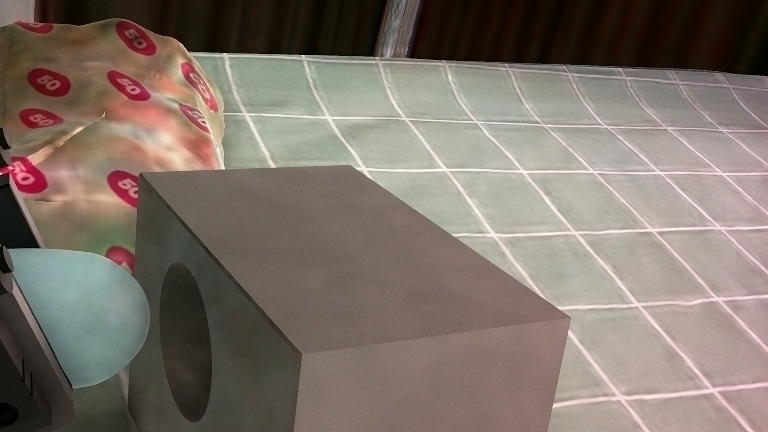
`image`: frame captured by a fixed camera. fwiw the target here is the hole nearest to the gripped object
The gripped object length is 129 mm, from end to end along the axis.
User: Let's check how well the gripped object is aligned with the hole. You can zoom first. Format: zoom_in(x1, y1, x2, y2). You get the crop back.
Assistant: zoom_in(0, 102, 330, 432)
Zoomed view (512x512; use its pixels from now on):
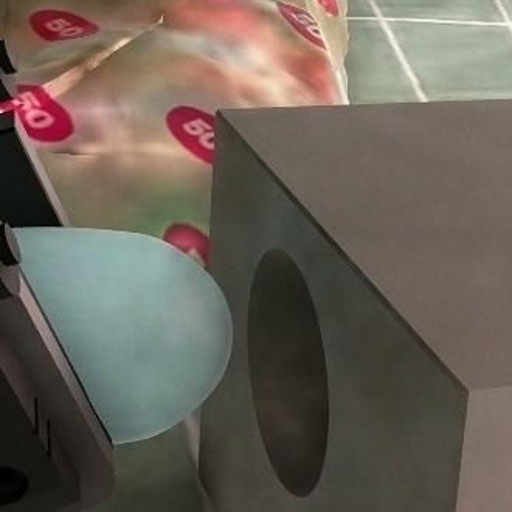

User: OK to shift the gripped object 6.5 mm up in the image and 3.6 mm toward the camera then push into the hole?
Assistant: No. That move goes the wrong way. Tilt the gripped object's tail end 5° down in the image and 7° toward the camera, pivoting on its leading end. Move the gripped object 6.5 mm down in the image and 3.6 mm toward the camera. Then guide it straight in.

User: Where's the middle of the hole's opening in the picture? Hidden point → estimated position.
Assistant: (285, 372)

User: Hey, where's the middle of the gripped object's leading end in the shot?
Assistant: (231, 333)

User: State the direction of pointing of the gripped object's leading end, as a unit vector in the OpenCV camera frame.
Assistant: [0.93, 0.02, 0.38]

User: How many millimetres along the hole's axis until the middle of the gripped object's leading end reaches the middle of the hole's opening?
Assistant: 6.3 mm

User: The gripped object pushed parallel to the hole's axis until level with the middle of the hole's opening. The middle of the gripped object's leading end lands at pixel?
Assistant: (273, 329)

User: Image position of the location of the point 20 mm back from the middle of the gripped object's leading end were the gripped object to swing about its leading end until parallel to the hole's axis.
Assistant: (90, 348)

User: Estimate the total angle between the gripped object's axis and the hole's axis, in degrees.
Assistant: 8°
